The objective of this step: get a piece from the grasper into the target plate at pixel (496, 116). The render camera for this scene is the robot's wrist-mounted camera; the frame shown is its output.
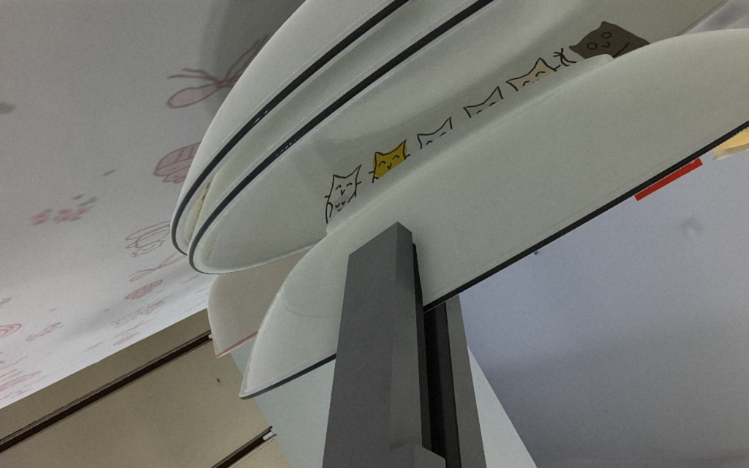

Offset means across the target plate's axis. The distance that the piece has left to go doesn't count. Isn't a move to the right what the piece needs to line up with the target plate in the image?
Yes
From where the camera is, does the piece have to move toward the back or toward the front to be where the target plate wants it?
front
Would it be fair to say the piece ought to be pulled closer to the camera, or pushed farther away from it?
pulled
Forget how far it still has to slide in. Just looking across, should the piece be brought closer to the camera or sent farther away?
closer
